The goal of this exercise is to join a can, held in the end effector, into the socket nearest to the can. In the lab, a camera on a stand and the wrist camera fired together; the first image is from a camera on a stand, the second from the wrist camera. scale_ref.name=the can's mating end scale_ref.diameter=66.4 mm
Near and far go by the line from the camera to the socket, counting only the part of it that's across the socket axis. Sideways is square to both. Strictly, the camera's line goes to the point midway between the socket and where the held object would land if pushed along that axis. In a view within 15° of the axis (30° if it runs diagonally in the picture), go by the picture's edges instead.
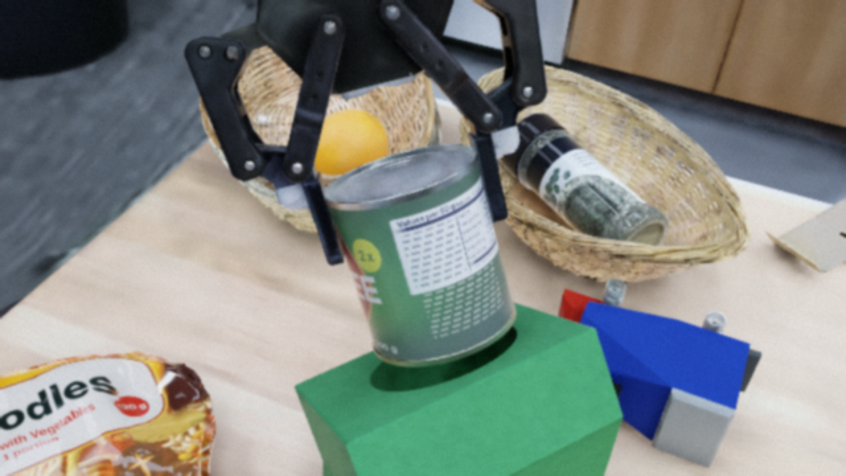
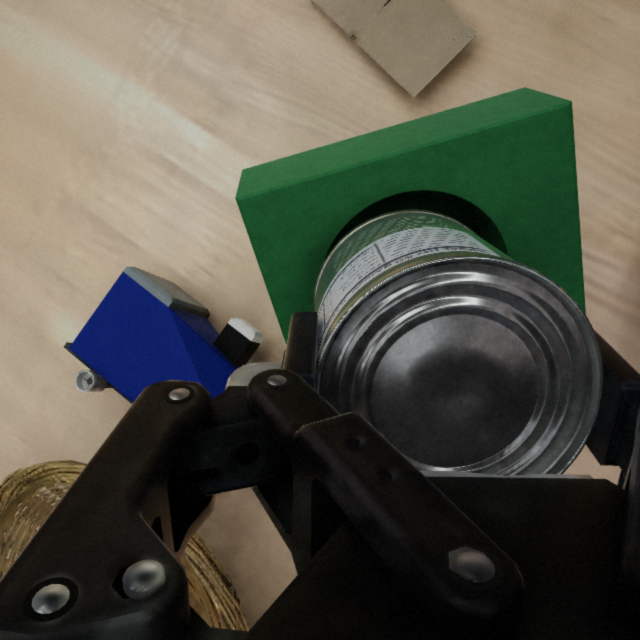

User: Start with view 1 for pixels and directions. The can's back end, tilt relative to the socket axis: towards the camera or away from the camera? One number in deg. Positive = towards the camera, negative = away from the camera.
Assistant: +9
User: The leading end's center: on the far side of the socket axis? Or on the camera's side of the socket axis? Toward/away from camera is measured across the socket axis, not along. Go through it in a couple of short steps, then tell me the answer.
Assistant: View 1: leading end at (444, 328), socket at (442, 355)
View 2: leading end at (407, 304), socket at (415, 284)
Let g be the gap along the axis, d the offset away from view 1's camera, and s the offset to the right in view 1
s ≈ 4.6 mm
In view 1 it looks 11.0 mm out along the axis: 0.95 g + 0.31 d = 11.0
In view 2 it looks 5.1 mm out along the axis: 0.45 g + 0.78 d - 0.43 s = 5.1
Solving: g = 10.6 mm, d = 2.9 mm
Answer: far side
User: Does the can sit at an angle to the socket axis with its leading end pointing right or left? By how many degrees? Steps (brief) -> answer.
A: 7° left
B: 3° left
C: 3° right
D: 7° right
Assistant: Leading end at (444, 328)
50 mm back along its center line: (415, 227)
If it were straight, that would be at (408, 224)
The difference has a component of 5.6 px right
At about 2.29 px/mm, that's 5.6 / 2.29 = 2.4 mm
Its back end leans asin(2.4 / 50) = 3° that way, so its leading end points left
Answer: B
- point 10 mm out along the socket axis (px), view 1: (435, 334)
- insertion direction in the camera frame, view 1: [0.32, 0.93, 0.18]
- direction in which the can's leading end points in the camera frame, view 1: [0.26, 0.91, 0.33]
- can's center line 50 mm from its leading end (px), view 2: (435, 358)
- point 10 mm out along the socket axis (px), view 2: (420, 295)
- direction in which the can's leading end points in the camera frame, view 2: [-0.01, -0.32, 0.95]
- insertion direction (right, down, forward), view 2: [-0.06, -0.46, 0.89]
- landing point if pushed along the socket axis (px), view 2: (402, 291)
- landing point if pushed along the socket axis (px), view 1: (451, 349)
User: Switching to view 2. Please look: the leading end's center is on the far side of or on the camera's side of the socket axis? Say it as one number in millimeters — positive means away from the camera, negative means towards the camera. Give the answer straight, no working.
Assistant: +0.5
